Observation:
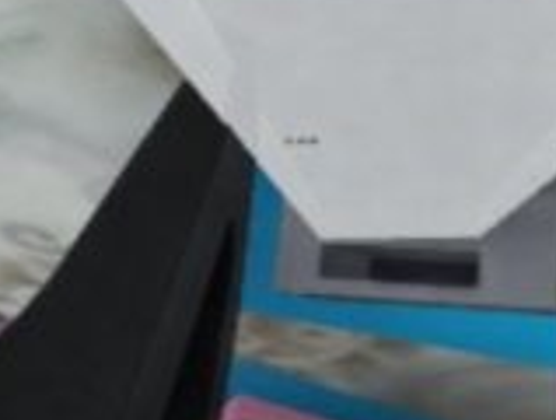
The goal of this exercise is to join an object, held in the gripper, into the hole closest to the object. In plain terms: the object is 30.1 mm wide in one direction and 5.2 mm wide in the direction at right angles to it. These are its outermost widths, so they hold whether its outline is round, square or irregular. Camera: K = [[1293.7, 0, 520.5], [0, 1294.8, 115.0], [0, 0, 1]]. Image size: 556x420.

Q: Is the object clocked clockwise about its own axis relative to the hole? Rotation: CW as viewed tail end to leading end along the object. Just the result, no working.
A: no
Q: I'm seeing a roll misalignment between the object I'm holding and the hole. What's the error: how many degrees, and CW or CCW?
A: 5° CCW
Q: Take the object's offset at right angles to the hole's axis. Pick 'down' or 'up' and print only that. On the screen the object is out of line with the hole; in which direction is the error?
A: up
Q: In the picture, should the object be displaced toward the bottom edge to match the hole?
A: Yes
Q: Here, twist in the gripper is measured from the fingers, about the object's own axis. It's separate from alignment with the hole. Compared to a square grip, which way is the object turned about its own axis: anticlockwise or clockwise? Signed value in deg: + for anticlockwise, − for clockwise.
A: 5
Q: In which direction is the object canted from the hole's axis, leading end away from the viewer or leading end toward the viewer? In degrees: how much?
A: 16° away
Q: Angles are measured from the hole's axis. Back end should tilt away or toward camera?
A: away
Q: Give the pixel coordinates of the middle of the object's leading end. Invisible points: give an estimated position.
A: (400, 224)
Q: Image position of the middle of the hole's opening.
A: (398, 265)
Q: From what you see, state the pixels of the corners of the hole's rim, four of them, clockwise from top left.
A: (321, 243), (480, 252), (478, 288), (317, 278)
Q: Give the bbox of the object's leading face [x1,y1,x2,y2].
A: [319, 210, 480, 239]
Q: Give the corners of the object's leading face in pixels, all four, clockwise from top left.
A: (319, 211), (480, 210), (480, 237), (319, 239)
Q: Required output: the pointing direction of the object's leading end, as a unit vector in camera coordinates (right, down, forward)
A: [-0.10, 0.15, 0.98]
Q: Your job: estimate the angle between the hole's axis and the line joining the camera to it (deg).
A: 16
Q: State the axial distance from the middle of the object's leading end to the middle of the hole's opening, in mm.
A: 5
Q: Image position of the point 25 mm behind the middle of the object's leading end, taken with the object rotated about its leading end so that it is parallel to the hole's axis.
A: (361, 209)
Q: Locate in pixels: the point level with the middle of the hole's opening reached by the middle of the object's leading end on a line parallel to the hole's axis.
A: (407, 227)
